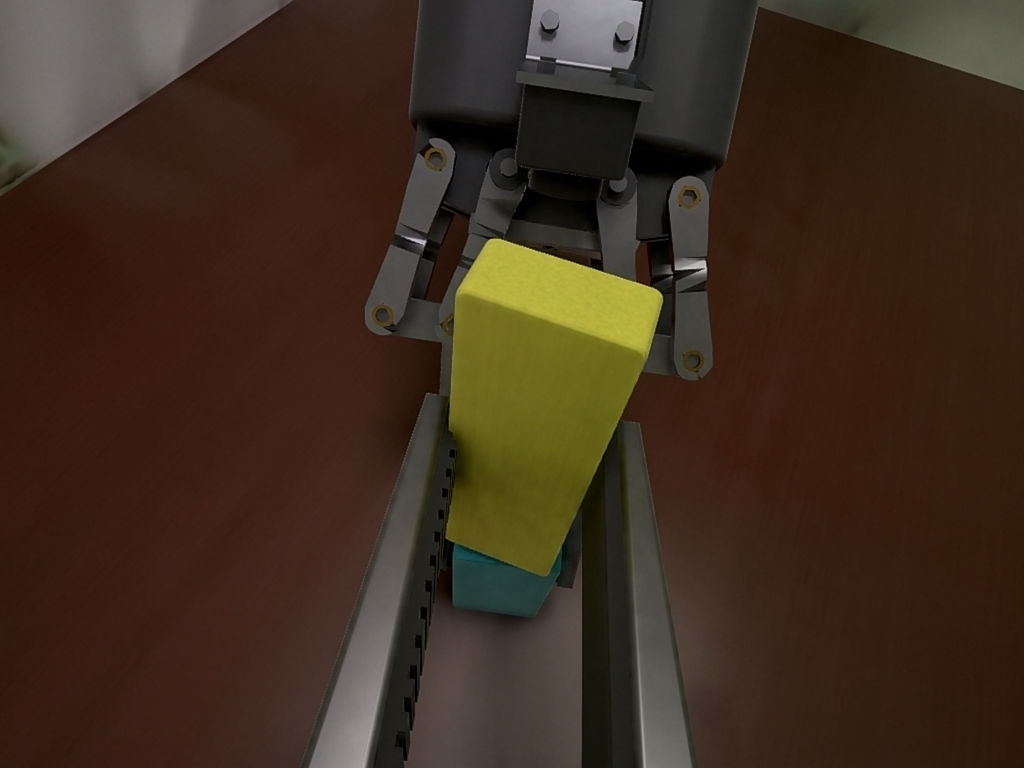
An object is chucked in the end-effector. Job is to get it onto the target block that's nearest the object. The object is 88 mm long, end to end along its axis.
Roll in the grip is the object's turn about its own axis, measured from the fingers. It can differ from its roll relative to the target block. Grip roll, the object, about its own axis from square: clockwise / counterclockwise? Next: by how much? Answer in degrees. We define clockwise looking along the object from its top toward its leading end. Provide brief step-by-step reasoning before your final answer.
Across its leading end, its midline runs from (452, 516) to (554, 555)
Square in the fingers, that would run from (449, 528) to (556, 542)
So it's rolled about 14° clockwise
Answer: clockwise, 14°

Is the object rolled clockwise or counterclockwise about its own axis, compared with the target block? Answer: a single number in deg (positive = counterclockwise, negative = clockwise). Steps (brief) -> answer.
Across its leading end, its midline runs from (452, 516) to (554, 555)
Matched to the target block, that would run from (449, 528) to (556, 543)
So it's rolled about 14° clockwise
Answer: -14

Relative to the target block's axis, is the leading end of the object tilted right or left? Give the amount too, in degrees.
left, 1°

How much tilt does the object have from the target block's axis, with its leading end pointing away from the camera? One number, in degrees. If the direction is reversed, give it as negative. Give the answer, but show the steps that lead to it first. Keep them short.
If it were straight, the object would be seen about 18° from end-on
It's seen about 24° from end-on
Its top leans 24 - 18 = 6° farther from the camera, so its leading end points closer to the camera
Answer: -6

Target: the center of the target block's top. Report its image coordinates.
(509, 538)

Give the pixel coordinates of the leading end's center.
(502, 535)

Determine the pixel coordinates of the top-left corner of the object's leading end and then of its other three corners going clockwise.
(462, 495), (561, 533), (546, 579), (442, 538)

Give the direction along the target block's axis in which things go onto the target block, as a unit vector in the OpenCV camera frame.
[-0.08, 0.53, 0.85]

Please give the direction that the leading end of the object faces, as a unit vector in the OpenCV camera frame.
[-0.11, 0.60, 0.79]

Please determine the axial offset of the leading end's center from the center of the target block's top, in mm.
1.9 mm

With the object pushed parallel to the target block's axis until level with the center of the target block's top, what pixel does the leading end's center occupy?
(502, 538)

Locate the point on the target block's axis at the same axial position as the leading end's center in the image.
(510, 536)

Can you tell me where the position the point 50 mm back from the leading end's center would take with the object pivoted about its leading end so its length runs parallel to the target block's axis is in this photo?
(520, 454)
